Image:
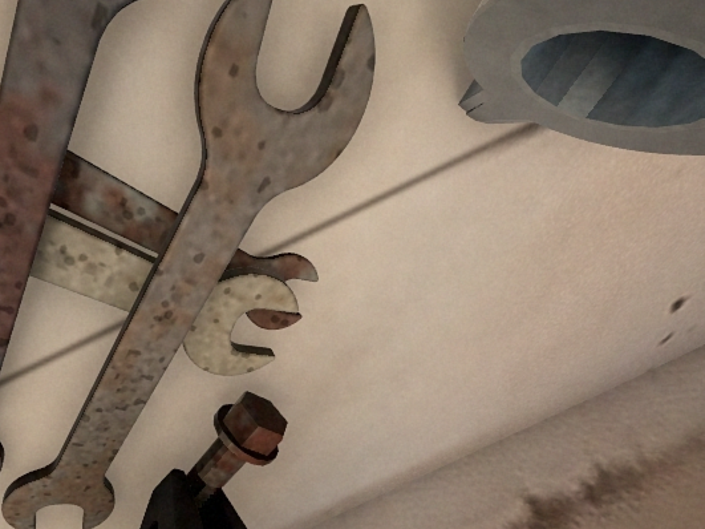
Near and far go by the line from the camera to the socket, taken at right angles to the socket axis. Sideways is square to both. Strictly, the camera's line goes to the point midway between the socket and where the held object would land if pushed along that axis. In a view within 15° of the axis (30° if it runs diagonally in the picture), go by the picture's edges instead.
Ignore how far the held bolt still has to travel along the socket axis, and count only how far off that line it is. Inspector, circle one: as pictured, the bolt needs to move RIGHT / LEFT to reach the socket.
Right

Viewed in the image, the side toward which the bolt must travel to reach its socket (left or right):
Right

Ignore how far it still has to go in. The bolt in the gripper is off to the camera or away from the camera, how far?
Away from the camera, 9.4 mm.

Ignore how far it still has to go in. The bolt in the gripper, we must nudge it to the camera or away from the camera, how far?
To the camera, 9.4 mm.

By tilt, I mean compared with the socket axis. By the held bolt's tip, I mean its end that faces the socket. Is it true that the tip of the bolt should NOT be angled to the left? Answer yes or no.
no
